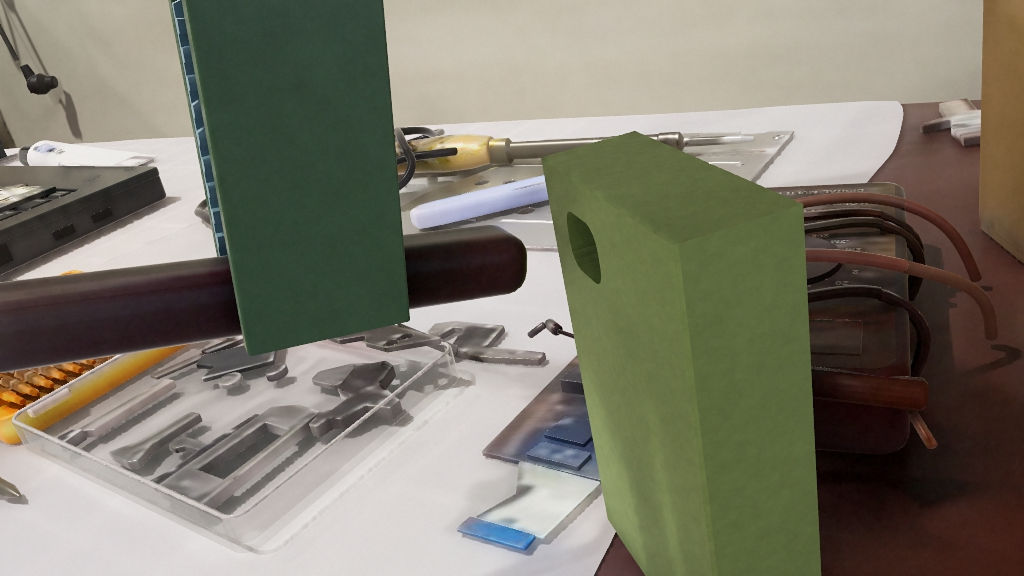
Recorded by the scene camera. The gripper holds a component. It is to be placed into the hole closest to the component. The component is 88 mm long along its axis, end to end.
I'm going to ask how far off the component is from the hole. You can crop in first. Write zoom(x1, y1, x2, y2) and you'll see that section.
zoom(350, 70, 670, 390)
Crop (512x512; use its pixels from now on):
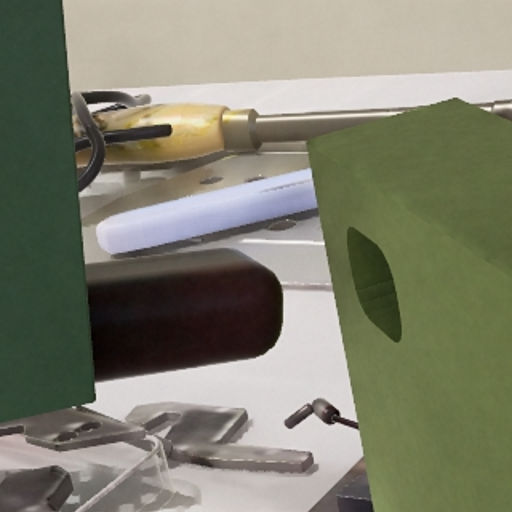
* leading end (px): (268, 297)
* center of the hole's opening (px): (373, 284)
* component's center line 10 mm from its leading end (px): (182, 309)
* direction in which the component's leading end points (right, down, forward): [0.91, -0.14, 0.40]
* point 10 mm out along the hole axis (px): (289, 310)
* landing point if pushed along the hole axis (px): (366, 267)
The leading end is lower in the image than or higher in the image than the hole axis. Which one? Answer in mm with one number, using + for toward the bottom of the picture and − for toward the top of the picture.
-2.0
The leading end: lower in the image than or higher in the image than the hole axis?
higher
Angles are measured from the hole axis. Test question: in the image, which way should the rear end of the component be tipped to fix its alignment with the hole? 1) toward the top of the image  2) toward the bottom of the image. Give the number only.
2
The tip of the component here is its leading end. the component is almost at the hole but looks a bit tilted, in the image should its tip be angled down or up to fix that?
its tip should be angled up.
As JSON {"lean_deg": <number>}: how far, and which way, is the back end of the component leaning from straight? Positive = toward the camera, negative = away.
{"lean_deg": 12}
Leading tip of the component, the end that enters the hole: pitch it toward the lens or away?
Toward the lens
